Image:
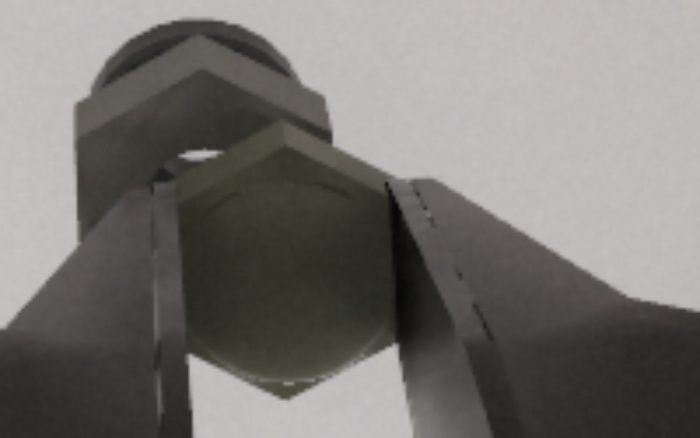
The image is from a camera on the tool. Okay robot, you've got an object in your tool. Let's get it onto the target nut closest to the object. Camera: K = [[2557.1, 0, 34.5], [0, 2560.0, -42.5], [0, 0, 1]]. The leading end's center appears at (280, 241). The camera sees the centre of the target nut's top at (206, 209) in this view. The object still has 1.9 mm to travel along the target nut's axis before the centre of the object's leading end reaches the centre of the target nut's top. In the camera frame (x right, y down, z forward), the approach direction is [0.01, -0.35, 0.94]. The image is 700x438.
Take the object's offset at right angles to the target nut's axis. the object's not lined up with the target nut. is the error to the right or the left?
to the right

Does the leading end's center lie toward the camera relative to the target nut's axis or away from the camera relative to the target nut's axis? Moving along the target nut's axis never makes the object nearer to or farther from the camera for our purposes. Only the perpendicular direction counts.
Away

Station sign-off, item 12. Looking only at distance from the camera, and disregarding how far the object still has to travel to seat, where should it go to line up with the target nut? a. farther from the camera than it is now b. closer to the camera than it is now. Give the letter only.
b

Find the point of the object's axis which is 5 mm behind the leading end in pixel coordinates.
(287, 284)

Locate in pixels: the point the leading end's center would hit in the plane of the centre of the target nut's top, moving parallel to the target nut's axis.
(277, 225)

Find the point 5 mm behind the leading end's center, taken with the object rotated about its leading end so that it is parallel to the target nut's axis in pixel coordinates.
(287, 284)
